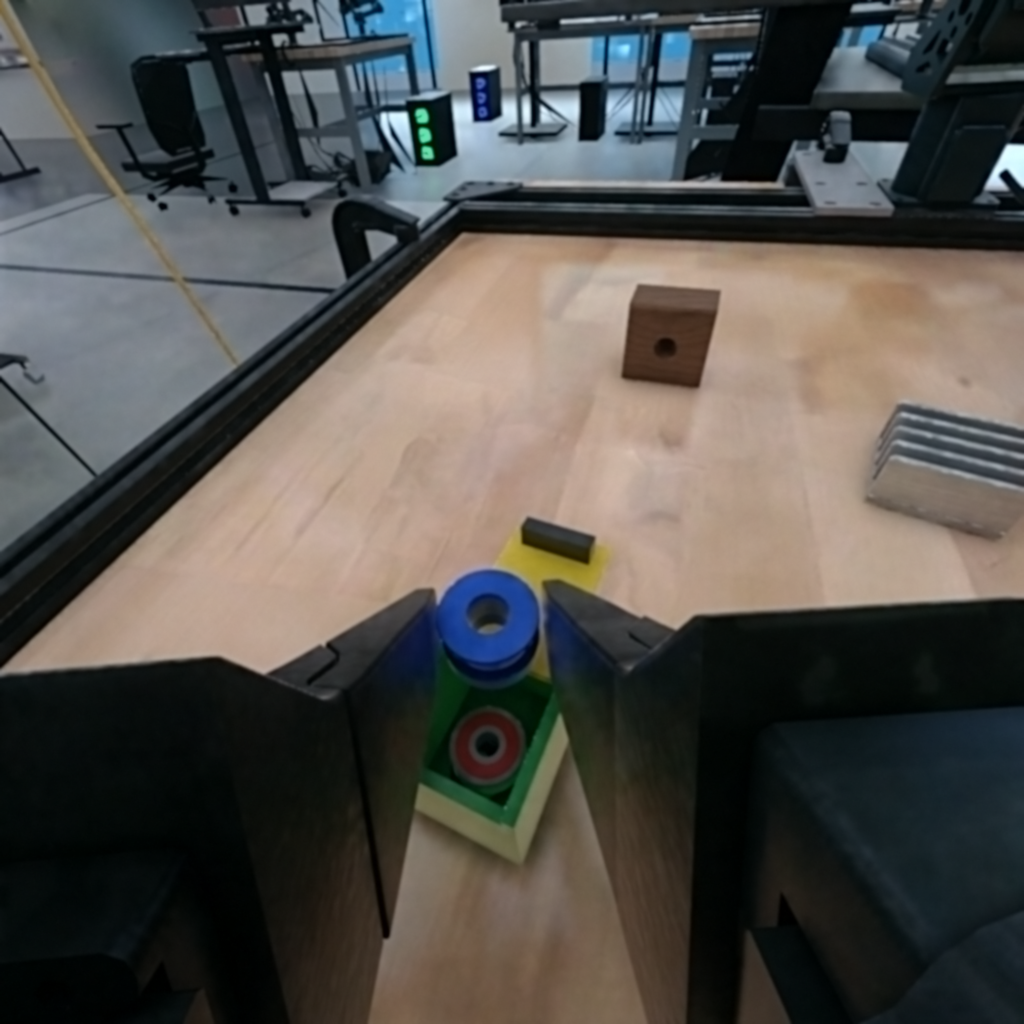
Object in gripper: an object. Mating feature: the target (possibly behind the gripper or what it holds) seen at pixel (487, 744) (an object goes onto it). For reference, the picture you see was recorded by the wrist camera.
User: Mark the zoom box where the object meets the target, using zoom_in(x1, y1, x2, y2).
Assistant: zoom_in(390, 550, 660, 820)
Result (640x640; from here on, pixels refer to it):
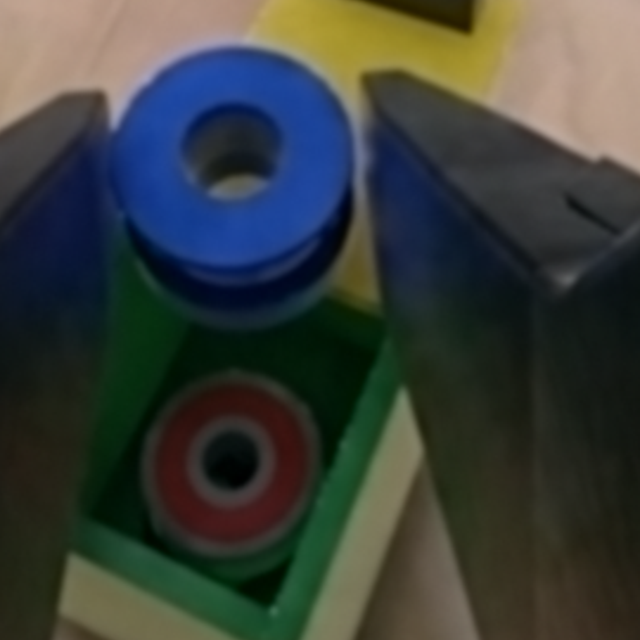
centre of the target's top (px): (230, 459)
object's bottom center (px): (243, 219)
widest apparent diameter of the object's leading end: 224 px
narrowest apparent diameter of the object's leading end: 209 px
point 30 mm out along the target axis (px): (199, 329)
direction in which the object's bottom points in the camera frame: [0.04, 0.62, 0.79]
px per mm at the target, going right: 9.8
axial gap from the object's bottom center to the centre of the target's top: 3.13 cm
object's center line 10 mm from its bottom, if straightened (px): (233, 158)
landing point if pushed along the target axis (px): (266, 368)
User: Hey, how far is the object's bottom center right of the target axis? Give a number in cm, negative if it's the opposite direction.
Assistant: 0.56
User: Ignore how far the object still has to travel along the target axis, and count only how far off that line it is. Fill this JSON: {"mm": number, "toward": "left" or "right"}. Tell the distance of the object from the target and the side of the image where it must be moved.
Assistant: {"mm": 5.6, "toward": "left"}
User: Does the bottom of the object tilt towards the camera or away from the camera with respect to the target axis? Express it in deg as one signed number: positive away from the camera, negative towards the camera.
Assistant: 7
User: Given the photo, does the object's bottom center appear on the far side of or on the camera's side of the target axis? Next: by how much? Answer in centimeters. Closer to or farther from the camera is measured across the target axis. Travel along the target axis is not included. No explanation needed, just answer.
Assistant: 0.85 cm to the far side
